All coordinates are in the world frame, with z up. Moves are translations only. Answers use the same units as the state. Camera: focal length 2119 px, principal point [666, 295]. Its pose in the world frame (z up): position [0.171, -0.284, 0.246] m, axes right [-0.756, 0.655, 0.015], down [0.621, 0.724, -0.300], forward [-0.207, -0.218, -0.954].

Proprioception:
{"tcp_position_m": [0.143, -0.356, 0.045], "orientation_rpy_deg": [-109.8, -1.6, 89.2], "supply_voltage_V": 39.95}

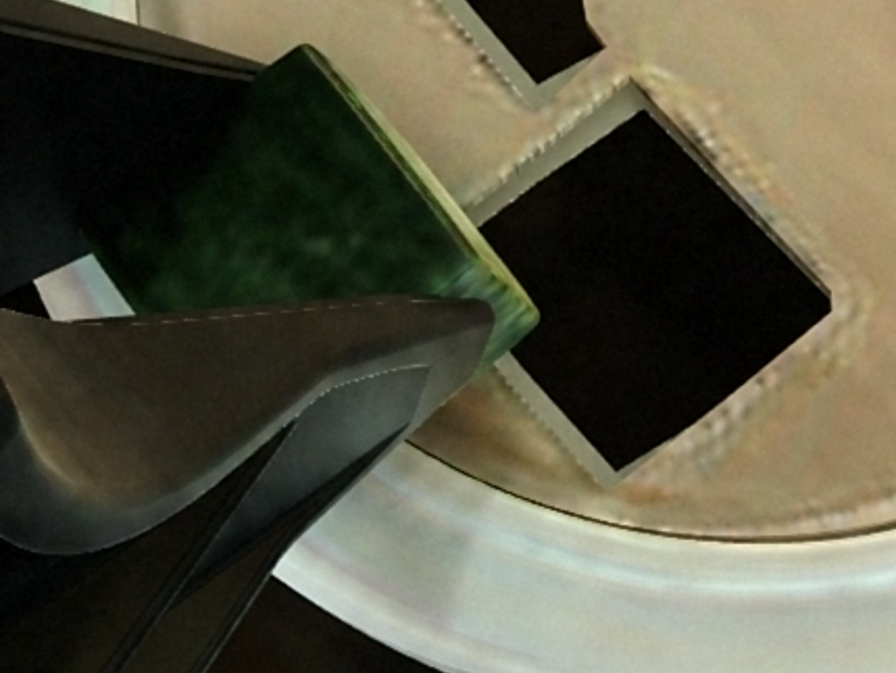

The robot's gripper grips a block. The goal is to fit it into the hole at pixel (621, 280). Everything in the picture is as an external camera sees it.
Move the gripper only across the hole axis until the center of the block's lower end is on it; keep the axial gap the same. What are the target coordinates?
[0.118, -0.342, 0.045]
